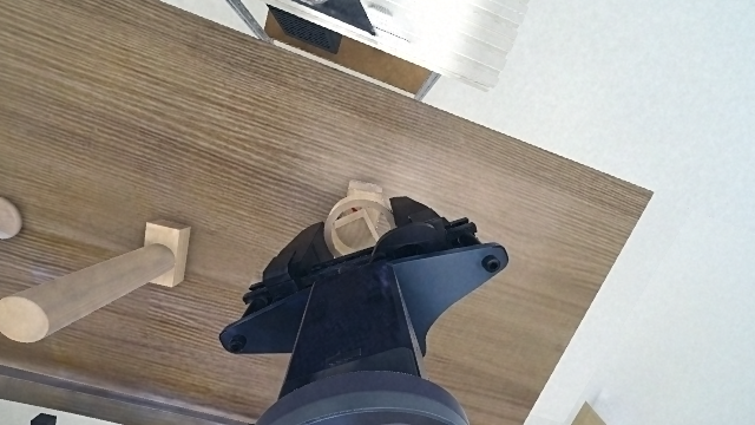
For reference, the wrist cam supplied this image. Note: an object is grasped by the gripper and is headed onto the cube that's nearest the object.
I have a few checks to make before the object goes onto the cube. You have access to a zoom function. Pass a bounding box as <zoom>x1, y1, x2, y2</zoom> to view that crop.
<zoom>300, 140, 450, 290</zoom>
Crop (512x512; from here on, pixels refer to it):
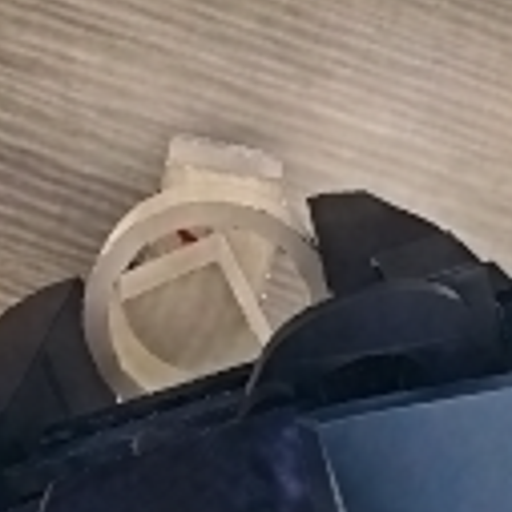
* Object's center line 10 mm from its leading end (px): (211, 311)
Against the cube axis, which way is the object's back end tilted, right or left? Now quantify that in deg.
2° right
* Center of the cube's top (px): (183, 349)
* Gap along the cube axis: 12 mm
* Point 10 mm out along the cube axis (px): (180, 366)
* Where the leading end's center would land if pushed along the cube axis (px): (214, 276)
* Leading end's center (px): (211, 291)
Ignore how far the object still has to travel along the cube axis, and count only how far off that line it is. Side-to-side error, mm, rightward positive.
3 mm
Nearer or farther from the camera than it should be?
nearer
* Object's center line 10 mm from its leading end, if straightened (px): (210, 306)
